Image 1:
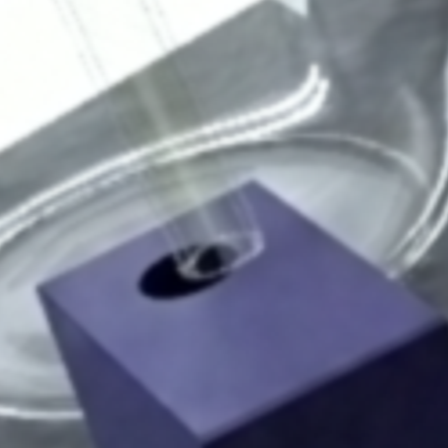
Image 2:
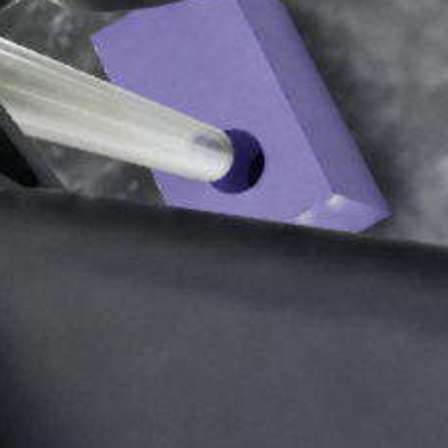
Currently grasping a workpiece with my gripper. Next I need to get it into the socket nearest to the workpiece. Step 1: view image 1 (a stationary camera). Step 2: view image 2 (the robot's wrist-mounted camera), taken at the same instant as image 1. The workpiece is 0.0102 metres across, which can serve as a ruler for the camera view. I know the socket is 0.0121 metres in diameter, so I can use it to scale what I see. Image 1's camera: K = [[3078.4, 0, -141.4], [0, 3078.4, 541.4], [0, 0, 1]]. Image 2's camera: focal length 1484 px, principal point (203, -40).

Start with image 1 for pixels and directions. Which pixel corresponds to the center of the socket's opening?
(188, 270)
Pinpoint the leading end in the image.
(223, 256)
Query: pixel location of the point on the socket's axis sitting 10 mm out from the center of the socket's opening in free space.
(162, 196)
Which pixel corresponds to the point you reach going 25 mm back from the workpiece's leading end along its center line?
(136, 68)
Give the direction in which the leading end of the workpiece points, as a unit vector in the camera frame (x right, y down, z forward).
[0.44, 0.80, 0.41]
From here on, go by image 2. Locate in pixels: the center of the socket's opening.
(233, 161)
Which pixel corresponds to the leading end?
(207, 154)
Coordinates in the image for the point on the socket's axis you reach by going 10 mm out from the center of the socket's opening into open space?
(215, 155)
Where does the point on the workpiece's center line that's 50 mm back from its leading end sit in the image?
(129, 127)
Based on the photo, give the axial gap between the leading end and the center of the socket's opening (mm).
1.4 mm
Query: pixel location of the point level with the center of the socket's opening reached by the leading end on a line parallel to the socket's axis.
(209, 155)
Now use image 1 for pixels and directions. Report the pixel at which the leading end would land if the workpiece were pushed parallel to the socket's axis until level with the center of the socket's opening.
(226, 266)
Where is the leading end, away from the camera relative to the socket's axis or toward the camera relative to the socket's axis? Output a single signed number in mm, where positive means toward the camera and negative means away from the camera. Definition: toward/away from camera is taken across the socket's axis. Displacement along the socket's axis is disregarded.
2.2
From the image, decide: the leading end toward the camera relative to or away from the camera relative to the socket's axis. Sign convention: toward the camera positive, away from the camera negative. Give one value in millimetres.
2.2
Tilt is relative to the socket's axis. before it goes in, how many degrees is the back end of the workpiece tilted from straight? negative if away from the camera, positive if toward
-3°
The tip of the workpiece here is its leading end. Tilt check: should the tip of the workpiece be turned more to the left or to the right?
left
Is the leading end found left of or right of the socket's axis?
right
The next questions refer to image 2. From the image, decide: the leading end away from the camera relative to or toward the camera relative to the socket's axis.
away
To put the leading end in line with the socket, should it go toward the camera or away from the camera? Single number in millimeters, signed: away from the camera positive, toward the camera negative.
-4.9
